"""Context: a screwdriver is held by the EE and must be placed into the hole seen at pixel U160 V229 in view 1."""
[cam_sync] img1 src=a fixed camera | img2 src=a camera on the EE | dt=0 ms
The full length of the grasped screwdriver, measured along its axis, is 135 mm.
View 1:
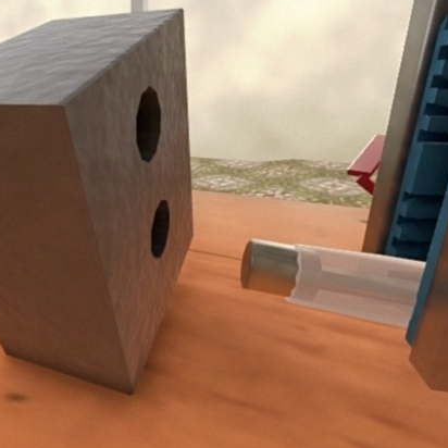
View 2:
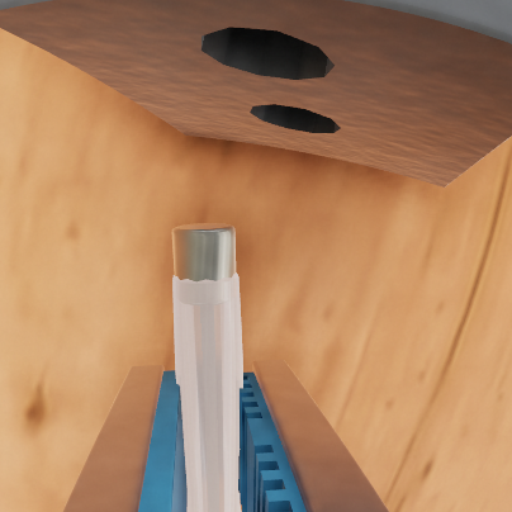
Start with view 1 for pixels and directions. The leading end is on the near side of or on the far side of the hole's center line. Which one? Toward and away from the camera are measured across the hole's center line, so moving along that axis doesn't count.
near side
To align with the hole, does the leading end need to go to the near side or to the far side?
far side
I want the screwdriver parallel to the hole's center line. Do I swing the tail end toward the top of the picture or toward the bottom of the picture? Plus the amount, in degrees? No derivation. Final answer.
1° up
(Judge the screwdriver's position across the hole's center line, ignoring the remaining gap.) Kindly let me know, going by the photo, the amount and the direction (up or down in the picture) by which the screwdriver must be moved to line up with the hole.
Up, 4.0 mm
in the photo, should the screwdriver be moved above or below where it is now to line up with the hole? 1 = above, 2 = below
1
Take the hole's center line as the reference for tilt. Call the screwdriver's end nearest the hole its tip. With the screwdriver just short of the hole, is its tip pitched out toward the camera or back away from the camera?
Out toward the camera
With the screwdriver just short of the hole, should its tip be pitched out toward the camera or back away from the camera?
Back away from the camera
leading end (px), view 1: (245, 264)
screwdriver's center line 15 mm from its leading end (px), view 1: (337, 280)
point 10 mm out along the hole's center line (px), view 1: (207, 236)
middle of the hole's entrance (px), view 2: (295, 119)
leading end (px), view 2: (203, 225)
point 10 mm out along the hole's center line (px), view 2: (282, 183)
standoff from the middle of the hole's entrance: 18.5 mm
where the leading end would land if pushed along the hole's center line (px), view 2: (225, 104)
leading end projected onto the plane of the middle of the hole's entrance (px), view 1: (144, 247)
